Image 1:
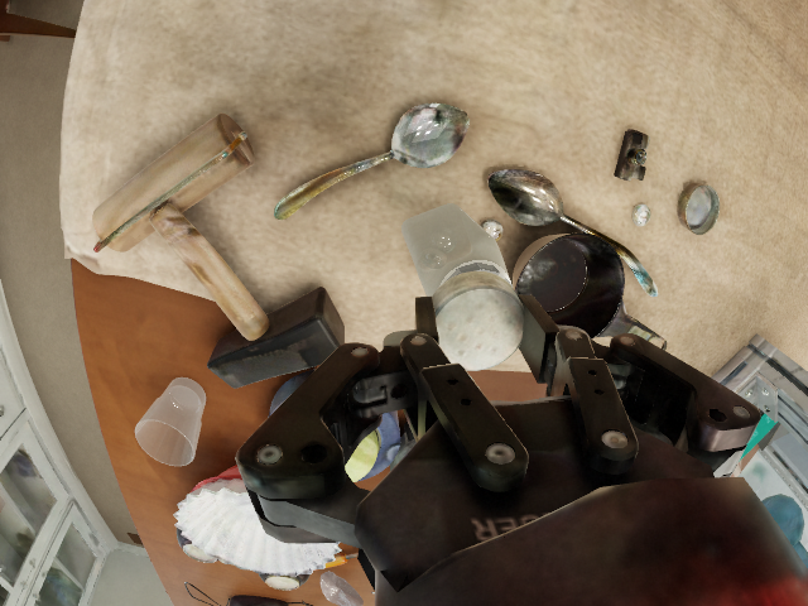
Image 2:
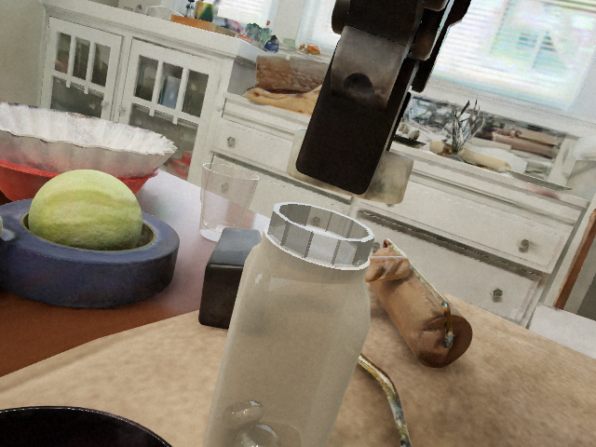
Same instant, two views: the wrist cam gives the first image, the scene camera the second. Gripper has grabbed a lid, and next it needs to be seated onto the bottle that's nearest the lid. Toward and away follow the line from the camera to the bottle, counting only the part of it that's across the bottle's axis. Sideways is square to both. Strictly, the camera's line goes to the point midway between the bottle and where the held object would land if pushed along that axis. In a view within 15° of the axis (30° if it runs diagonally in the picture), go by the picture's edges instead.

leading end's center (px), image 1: (472, 312)
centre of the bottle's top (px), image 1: (479, 304)
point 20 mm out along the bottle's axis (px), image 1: (492, 325)
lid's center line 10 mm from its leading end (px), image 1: (476, 324)
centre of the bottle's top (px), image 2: (323, 219)
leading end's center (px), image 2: (342, 188)
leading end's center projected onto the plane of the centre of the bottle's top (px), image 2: (333, 218)
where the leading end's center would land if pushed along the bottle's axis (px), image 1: (466, 301)
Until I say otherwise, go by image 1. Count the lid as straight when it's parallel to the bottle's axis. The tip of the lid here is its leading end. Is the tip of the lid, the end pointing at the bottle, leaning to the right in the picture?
Yes
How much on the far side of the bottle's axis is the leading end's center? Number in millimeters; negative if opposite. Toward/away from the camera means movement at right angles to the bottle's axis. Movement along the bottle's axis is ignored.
-5
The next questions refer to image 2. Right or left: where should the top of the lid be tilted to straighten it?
right
